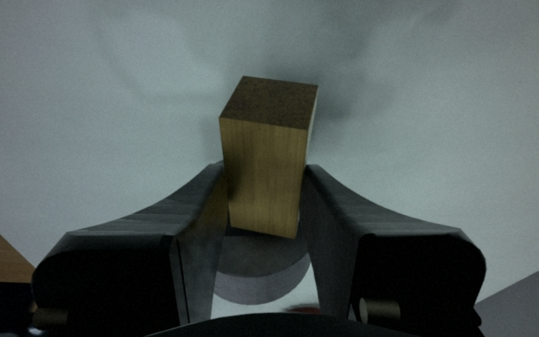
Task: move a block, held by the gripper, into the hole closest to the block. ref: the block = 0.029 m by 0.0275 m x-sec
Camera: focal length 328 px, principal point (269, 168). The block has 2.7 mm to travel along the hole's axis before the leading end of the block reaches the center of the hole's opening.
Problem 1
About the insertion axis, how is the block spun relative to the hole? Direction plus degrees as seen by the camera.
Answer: CW 14°
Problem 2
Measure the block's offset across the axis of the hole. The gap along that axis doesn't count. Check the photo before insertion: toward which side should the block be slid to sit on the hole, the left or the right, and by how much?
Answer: The left, 8.5 mm
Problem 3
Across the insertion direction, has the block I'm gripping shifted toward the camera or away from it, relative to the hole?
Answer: It has shifted toward the camera.
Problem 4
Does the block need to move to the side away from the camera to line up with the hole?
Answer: Yes
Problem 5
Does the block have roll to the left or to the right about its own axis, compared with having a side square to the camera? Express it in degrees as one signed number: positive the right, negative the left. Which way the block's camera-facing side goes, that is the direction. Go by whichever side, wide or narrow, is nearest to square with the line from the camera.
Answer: -12
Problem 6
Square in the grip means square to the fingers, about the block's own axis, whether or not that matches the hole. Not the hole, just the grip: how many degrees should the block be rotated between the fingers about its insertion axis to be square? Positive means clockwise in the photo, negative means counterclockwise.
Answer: -14°
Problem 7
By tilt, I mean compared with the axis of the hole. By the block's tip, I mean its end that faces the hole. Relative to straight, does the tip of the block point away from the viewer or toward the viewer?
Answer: toward
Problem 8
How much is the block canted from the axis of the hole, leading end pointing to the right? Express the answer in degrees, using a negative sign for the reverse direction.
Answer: 0
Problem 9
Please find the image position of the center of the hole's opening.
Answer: (251, 206)
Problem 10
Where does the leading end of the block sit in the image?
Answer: (269, 208)
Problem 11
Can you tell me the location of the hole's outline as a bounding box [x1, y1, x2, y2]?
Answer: [214, 181, 286, 236]
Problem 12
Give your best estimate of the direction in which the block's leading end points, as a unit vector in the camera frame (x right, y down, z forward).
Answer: [-0.01, 0.72, 0.70]
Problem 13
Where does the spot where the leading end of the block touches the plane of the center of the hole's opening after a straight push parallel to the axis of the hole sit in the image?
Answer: (269, 211)
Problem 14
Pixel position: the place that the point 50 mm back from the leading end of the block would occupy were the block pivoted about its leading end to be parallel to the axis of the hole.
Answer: (272, 130)
